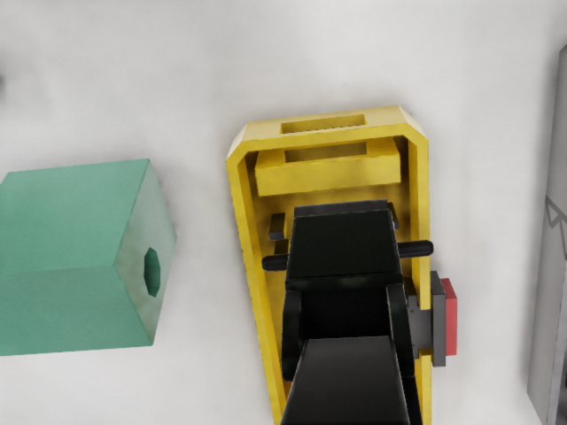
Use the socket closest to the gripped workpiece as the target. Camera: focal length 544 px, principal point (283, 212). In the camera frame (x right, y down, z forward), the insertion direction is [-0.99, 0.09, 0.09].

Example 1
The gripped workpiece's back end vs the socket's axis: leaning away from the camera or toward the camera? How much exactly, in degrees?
0 degrees
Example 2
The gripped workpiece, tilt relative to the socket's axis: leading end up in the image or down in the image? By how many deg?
1 degree down
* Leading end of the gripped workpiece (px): (262, 264)
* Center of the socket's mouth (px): (152, 272)
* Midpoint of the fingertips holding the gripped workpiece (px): (349, 250)
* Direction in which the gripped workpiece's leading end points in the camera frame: [-0.99, 0.11, 0.09]
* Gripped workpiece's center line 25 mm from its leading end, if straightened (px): (330, 258)
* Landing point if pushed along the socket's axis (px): (154, 272)
